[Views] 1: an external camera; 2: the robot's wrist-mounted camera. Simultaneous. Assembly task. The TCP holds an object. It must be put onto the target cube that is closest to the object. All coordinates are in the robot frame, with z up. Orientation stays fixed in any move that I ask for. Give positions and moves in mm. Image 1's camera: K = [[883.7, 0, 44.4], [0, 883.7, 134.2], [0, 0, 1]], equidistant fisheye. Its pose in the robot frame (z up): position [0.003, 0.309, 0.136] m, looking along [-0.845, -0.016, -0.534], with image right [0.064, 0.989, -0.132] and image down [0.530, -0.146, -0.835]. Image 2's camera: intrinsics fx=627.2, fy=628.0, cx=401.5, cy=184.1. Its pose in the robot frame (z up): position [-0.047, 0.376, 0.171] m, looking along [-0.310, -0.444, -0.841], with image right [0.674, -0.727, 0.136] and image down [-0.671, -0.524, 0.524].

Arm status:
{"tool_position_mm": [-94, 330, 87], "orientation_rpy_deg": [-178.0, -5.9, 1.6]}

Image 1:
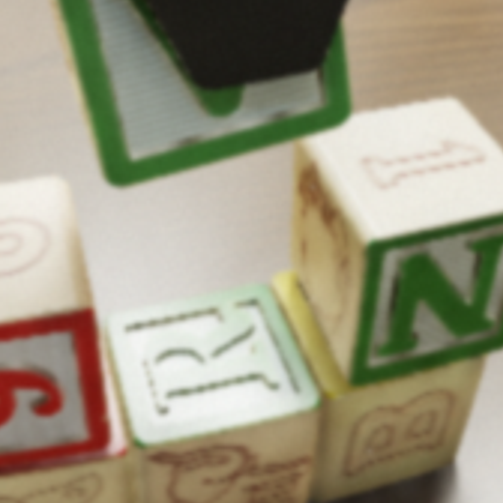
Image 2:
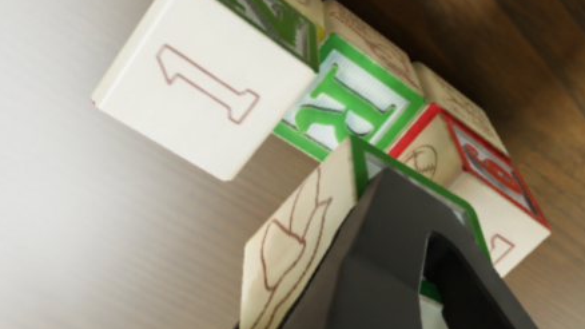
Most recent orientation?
[-178.0, -5.9, 1.6]

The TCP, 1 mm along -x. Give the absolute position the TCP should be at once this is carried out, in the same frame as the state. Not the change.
[-95, 330, 87]
